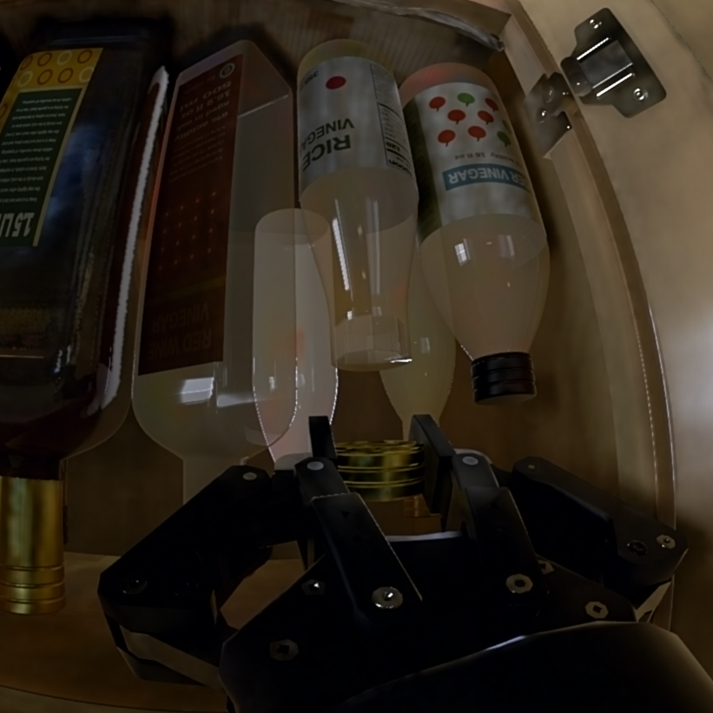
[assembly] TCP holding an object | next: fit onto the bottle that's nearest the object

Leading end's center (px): [375, 443]
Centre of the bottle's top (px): [371, 361]
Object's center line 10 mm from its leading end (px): [376, 471]
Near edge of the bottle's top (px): [370, 350]
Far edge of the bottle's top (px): [371, 371]
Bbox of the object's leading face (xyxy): [327, 440, 424, 447]
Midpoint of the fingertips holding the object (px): [368, 438]
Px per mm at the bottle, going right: 2.5
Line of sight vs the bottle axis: 75.5°
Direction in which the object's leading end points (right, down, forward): [-0.02, -0.99, 0.11]
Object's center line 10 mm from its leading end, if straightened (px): [376, 471]
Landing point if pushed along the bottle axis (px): [371, 351]
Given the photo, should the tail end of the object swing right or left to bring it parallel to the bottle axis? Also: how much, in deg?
Right, 1.2°
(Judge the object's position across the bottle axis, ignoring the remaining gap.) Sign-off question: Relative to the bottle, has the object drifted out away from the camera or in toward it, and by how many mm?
In toward the camera, 14.8 mm
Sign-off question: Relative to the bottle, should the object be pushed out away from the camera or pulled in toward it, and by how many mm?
Out away from the camera, 14.8 mm
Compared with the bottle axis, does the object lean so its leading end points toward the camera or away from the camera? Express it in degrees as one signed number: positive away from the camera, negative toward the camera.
-7.9
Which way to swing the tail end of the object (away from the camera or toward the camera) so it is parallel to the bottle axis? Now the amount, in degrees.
Toward, 7.9°
